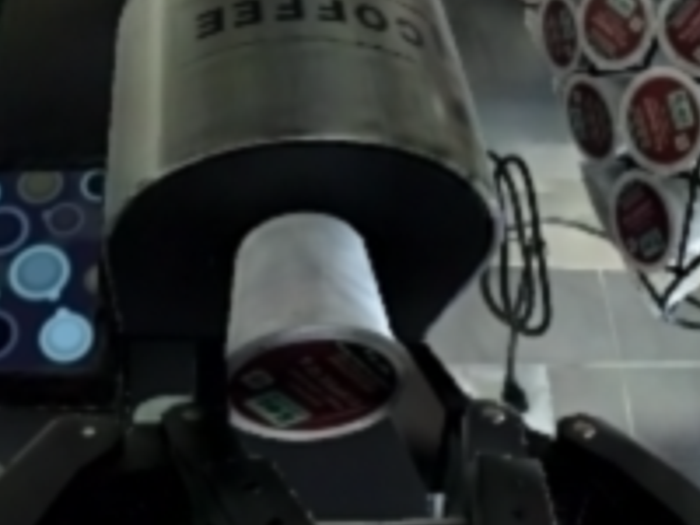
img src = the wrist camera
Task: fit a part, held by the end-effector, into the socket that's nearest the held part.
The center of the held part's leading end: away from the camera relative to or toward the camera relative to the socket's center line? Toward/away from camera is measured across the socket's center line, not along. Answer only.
Toward
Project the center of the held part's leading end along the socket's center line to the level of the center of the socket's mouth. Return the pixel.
[298, 231]
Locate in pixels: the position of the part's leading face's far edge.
[303, 295]
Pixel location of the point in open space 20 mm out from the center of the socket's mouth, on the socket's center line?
[303, 320]
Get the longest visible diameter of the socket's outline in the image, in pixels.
178
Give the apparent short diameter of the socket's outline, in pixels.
83
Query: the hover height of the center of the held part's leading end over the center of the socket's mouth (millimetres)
8
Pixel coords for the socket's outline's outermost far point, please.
[302, 297]
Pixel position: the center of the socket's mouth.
[299, 260]
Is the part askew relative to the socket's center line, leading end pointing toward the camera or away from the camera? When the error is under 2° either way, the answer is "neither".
Away
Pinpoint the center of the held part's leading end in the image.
[299, 255]
